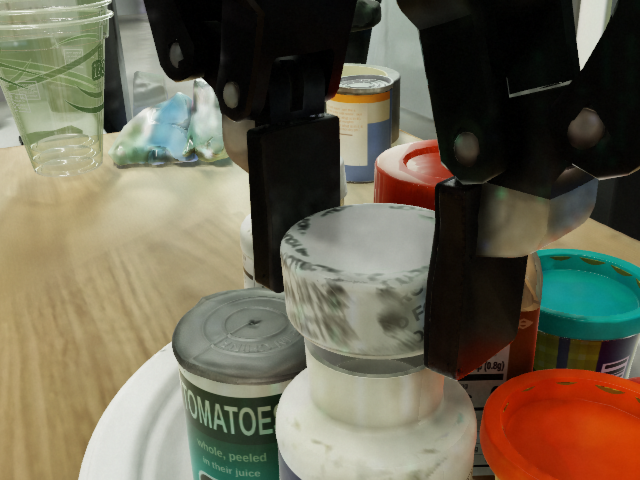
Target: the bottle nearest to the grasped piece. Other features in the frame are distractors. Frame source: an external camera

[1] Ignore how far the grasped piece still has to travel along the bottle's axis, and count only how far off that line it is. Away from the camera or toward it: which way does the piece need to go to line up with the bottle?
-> away
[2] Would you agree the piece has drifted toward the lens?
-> Yes
